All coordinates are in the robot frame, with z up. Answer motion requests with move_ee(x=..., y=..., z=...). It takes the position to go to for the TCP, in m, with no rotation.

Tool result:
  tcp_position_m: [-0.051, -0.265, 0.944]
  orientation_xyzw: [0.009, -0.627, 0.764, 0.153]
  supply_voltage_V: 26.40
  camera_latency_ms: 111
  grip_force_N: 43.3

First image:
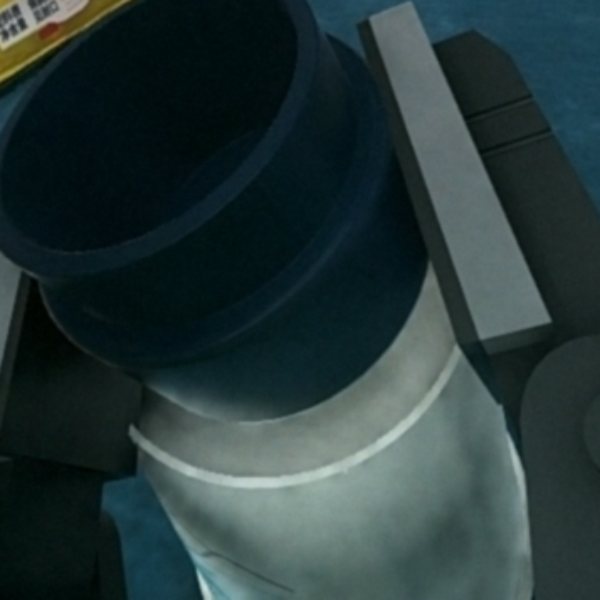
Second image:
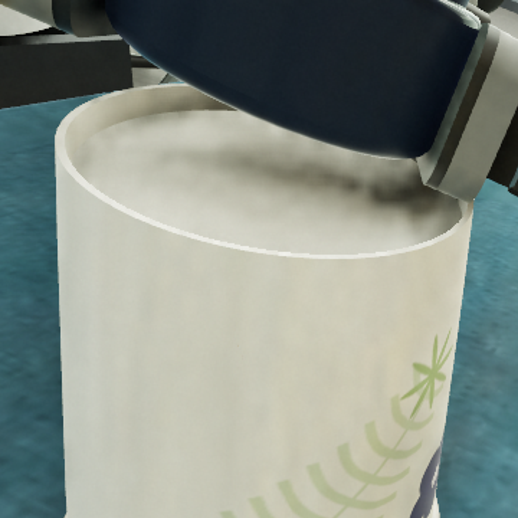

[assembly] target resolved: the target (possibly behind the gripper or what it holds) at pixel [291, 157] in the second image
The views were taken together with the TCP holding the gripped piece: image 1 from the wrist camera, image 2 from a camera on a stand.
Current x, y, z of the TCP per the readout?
[-0.051, -0.265, 0.944]
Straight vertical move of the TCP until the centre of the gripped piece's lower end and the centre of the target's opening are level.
move_ee(x=-0.051, y=-0.265, z=0.936)
